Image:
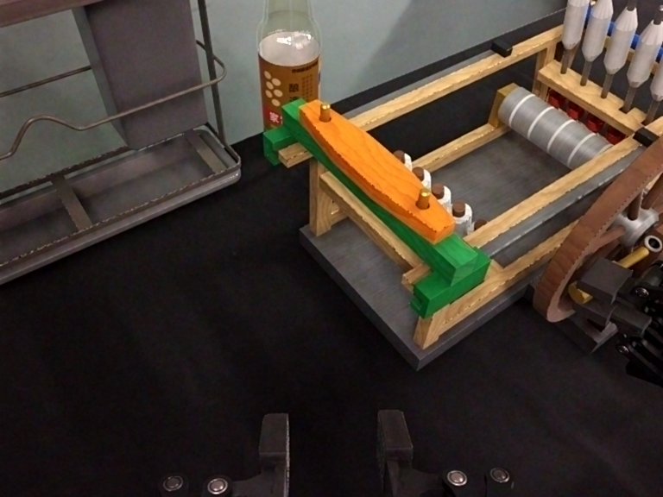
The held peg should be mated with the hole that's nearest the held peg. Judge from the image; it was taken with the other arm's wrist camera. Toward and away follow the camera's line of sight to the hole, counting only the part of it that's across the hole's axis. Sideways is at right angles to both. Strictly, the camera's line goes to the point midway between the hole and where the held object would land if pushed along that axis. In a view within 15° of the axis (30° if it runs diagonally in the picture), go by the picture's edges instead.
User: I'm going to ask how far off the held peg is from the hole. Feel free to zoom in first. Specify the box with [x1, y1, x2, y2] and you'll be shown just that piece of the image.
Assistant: [563, 220, 663, 320]
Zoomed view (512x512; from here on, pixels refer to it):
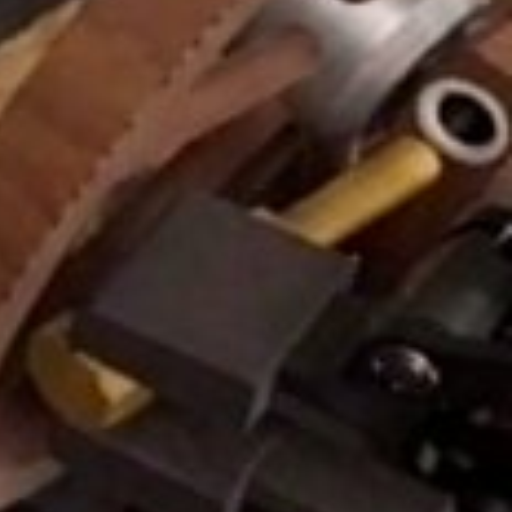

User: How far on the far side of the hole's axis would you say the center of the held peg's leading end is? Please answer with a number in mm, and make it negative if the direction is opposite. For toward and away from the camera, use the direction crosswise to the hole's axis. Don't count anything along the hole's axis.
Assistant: -0.3

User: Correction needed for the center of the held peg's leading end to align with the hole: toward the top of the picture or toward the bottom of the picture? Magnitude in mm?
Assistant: 0.3 mm up

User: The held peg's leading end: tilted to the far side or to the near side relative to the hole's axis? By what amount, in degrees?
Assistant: 8° to the near side

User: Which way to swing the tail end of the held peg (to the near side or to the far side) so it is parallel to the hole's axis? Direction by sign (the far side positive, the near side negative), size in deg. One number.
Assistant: -8

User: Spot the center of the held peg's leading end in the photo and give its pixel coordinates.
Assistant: (423, 155)

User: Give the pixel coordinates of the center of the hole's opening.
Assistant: (463, 121)

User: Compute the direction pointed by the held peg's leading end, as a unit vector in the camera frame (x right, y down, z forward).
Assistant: [0.86, -0.47, 0.22]

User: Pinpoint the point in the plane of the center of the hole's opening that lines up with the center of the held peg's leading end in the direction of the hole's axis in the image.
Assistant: (467, 121)
